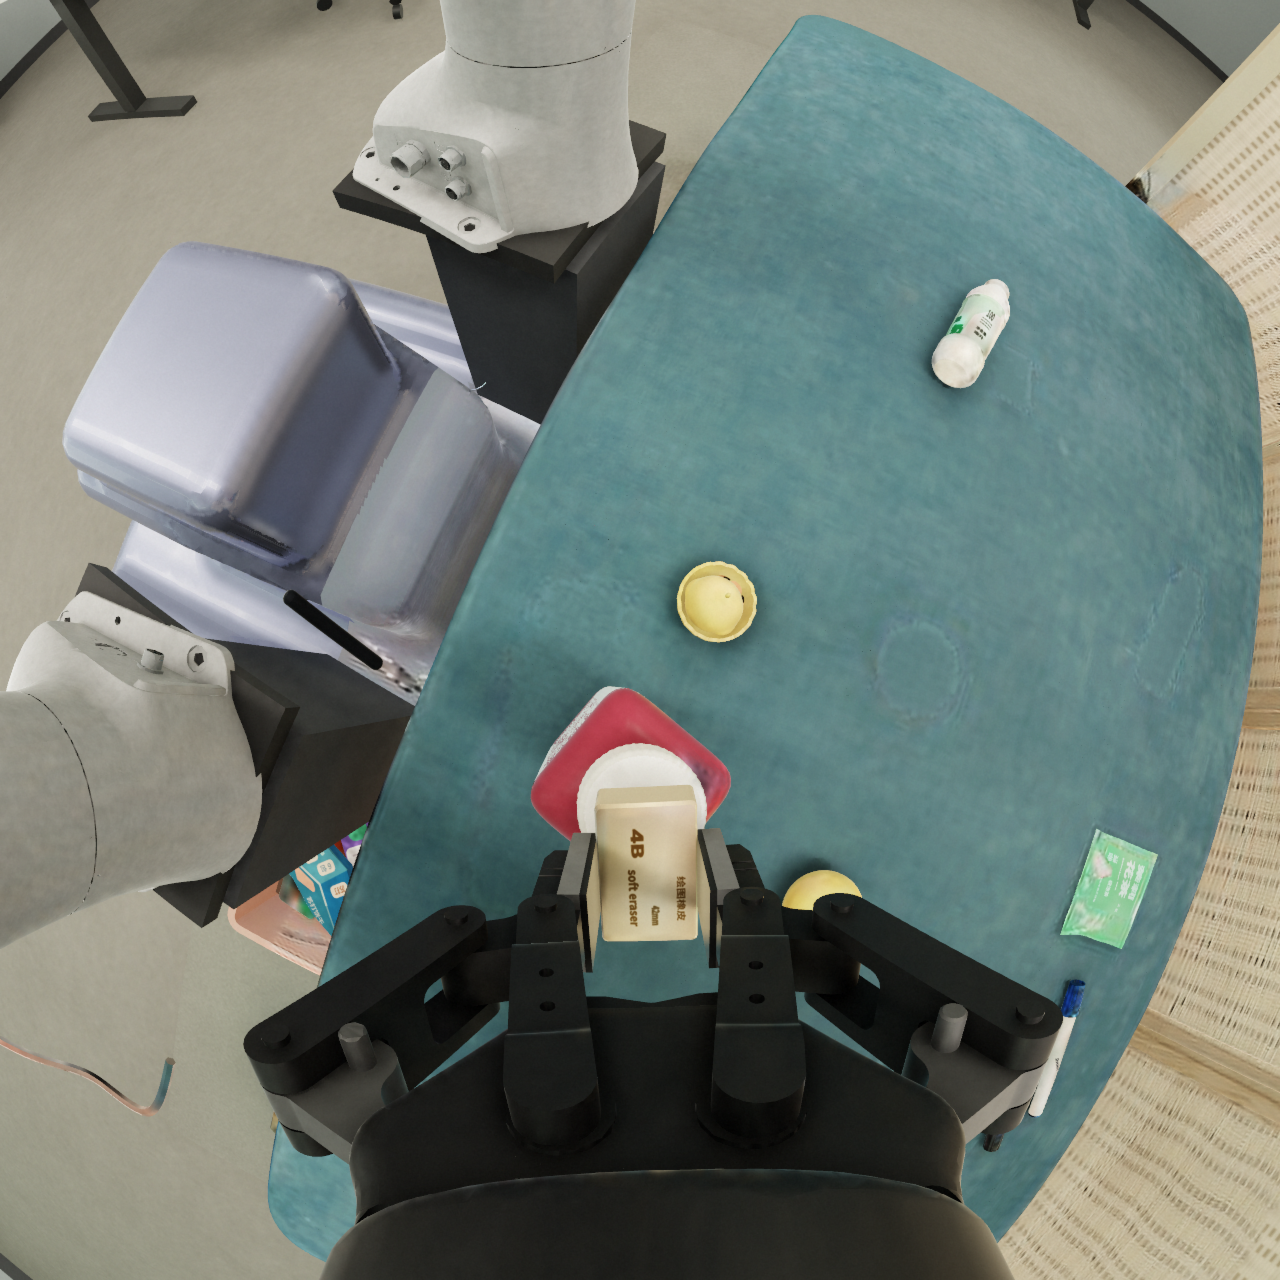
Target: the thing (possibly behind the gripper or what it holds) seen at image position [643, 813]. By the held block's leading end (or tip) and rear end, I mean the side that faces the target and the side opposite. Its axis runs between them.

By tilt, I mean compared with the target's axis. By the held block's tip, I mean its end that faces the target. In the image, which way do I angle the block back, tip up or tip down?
Tip down
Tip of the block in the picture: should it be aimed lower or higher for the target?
lower
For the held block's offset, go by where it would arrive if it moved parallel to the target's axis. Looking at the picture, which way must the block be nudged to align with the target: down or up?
Up
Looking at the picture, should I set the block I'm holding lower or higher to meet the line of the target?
higher
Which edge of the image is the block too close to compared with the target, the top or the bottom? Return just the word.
bottom
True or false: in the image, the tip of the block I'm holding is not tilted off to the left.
True
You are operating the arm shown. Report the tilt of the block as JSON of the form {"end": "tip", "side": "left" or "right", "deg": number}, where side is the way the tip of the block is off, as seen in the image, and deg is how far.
{"end": "tip", "side": "right", "deg": 5}
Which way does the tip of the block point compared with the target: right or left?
Right
